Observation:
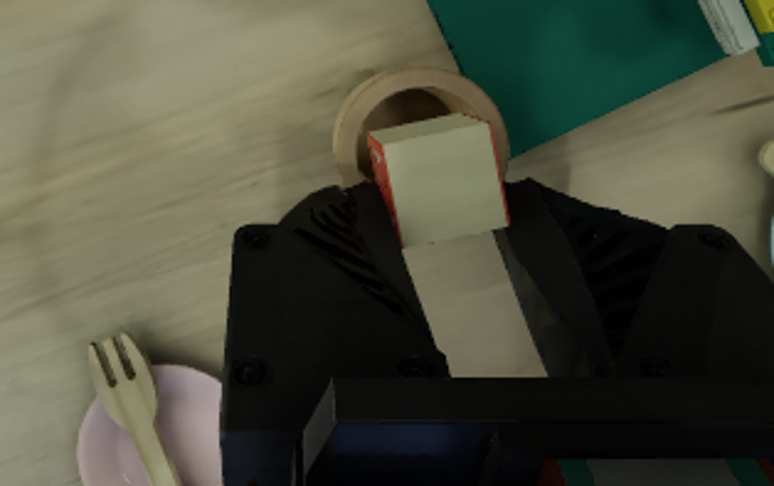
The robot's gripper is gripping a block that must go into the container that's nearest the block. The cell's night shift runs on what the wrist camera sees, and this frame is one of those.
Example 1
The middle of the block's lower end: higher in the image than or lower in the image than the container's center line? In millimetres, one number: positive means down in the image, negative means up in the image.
2.7
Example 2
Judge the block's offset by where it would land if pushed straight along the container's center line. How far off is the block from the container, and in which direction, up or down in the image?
2.7 mm down
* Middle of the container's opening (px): [422, 152]
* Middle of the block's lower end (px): [422, 167]
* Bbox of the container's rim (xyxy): [356, 87, 489, 217]
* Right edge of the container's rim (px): [489, 153]
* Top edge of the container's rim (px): [423, 86]
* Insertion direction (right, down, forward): [0.06, -0.05, 1.00]
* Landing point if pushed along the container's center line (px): [414, 160]
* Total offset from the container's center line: 3.9 mm
